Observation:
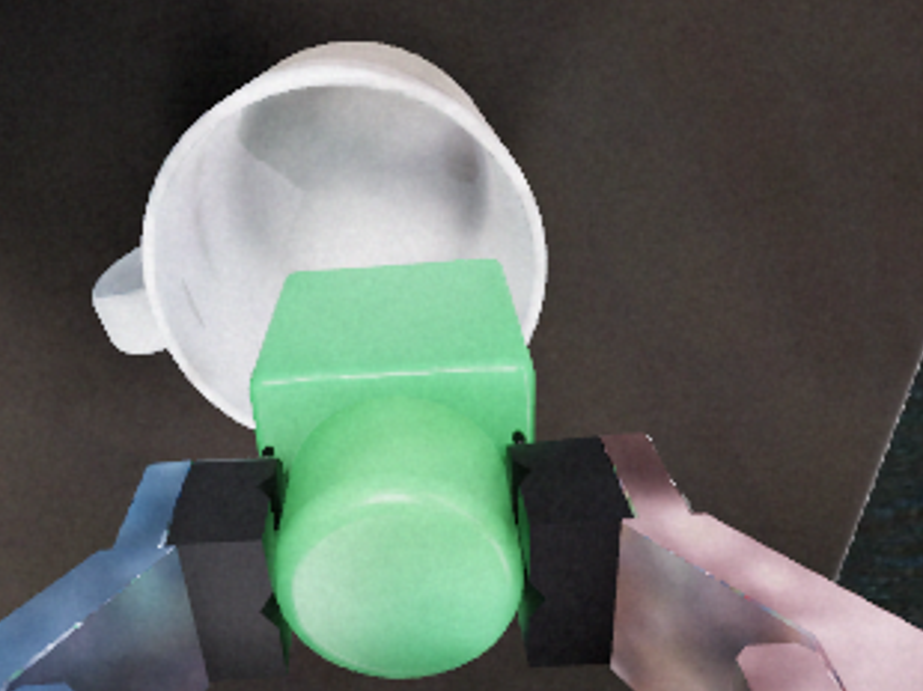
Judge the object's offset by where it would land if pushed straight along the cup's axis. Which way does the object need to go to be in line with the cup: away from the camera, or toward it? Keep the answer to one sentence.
It needs to go toward the camera.

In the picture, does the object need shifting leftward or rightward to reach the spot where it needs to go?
It needs shifting leftward.

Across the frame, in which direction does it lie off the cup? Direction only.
right

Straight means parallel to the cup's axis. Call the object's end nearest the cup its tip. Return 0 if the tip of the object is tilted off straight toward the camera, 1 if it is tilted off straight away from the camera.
1

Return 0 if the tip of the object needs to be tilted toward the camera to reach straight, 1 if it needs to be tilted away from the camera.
0
